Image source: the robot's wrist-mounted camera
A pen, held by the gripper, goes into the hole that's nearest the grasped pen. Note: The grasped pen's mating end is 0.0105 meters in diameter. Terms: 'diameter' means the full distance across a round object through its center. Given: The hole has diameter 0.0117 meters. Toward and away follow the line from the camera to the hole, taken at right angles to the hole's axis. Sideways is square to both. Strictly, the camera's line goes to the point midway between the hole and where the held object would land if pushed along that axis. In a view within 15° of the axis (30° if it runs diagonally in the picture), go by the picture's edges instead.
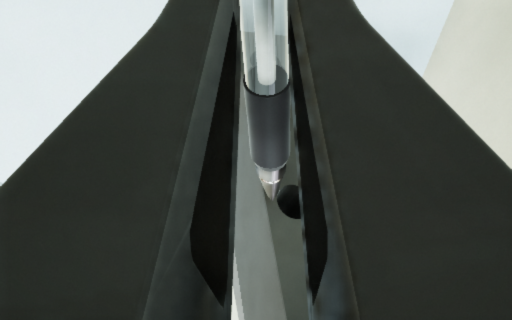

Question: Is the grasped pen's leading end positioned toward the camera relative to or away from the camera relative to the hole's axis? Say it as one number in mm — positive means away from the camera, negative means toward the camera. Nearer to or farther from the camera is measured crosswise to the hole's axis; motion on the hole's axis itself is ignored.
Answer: -5.7
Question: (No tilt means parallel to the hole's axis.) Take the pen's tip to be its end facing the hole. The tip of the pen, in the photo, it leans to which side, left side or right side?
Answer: right
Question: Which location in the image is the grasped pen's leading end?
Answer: x=272, y=199
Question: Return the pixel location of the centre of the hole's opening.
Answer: x=294, y=201
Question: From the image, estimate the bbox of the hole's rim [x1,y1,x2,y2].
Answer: [276, 184, 312, 219]
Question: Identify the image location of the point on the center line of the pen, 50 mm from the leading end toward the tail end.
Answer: x=267, y=88
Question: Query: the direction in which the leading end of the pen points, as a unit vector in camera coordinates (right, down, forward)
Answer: [0.05, 0.56, 0.82]
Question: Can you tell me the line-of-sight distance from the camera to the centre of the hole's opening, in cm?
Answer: 16.9 cm
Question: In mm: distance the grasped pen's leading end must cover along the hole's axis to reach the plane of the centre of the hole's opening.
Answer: 1.4 mm
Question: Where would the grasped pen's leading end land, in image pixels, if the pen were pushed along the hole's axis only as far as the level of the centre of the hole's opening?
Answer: x=270, y=201
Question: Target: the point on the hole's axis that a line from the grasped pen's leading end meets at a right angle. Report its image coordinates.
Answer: x=296, y=199
